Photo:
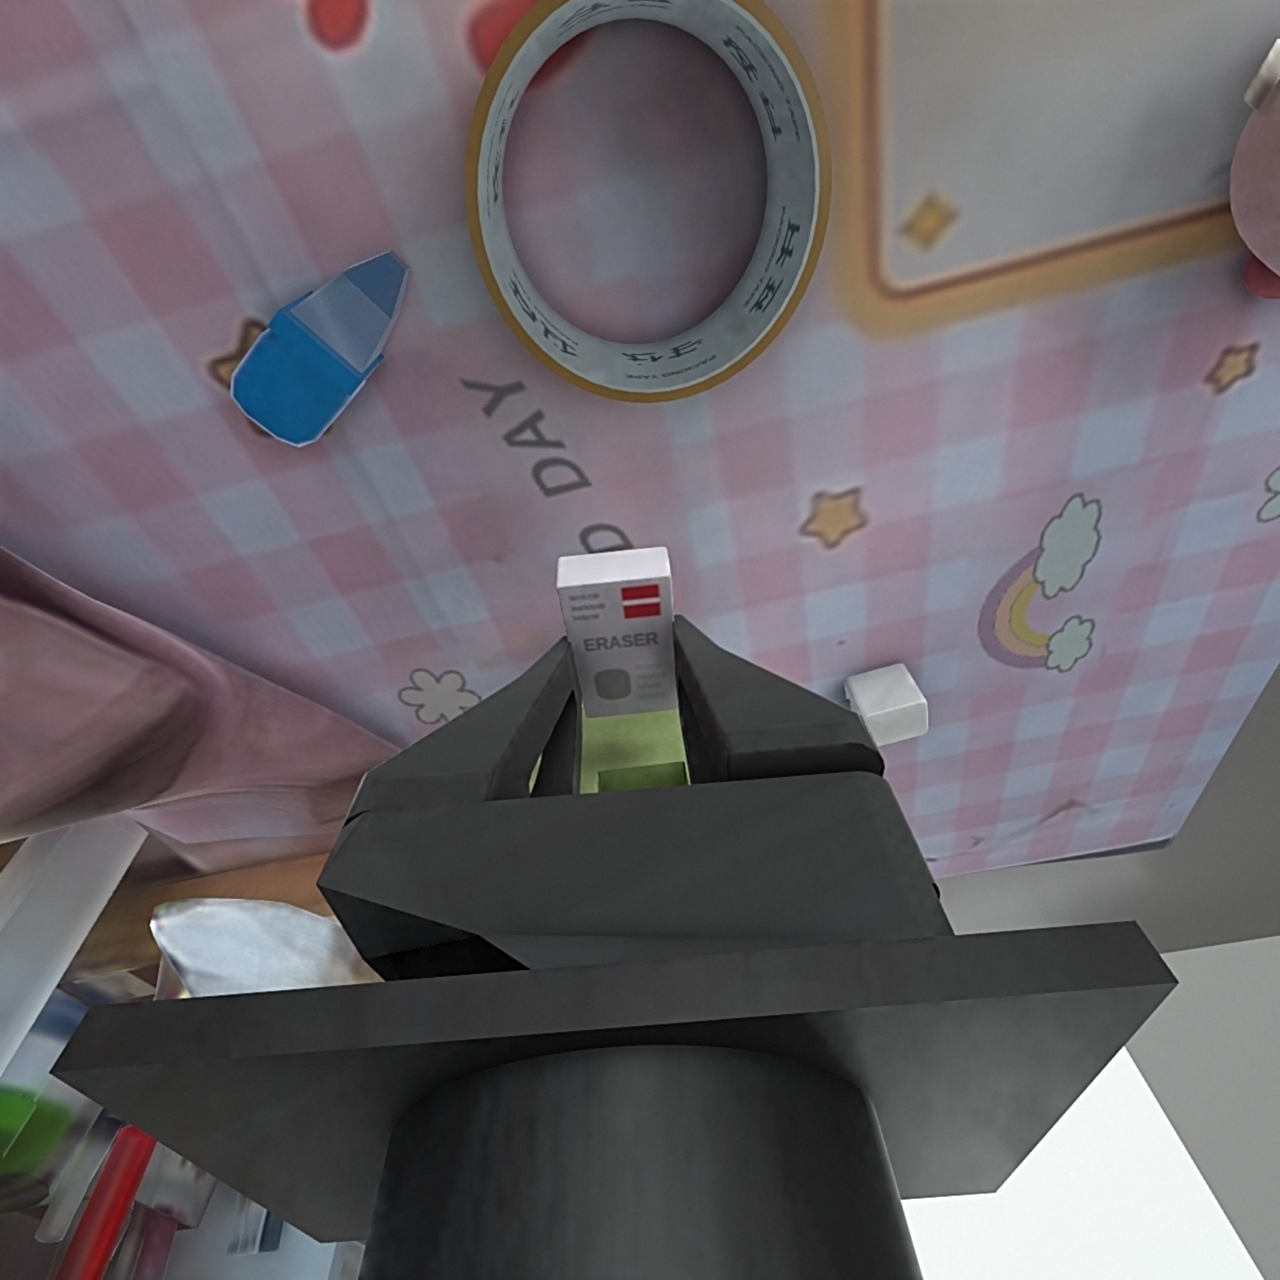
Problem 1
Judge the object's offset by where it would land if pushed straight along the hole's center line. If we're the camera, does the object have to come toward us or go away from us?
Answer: toward us

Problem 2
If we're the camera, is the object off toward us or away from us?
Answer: away from us

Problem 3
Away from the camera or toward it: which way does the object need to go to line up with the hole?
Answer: toward

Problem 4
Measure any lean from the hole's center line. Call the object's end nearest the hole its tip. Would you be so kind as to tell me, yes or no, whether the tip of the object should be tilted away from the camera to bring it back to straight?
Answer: No

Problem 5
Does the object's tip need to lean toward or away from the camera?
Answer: It needs to lean toward the camera.

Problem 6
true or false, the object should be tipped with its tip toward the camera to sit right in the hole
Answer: true
